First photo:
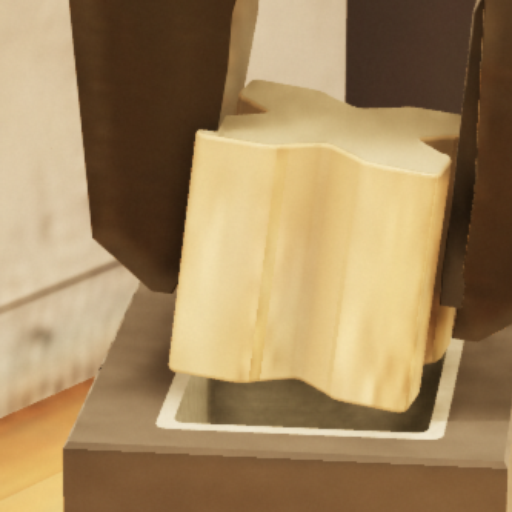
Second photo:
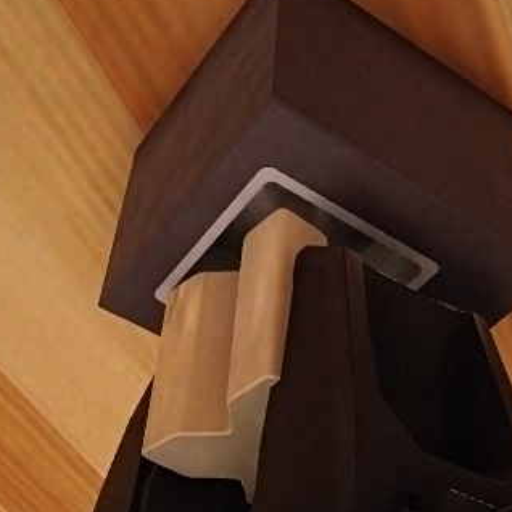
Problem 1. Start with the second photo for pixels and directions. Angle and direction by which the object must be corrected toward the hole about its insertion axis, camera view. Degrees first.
6° counterclockwise

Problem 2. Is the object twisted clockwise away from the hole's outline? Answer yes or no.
Yes

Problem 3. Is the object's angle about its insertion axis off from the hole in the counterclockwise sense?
No.

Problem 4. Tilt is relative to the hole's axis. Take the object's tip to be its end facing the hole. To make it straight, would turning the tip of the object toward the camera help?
No

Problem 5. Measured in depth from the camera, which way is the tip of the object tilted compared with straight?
Toward the camera

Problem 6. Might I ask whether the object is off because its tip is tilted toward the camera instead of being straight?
Yes
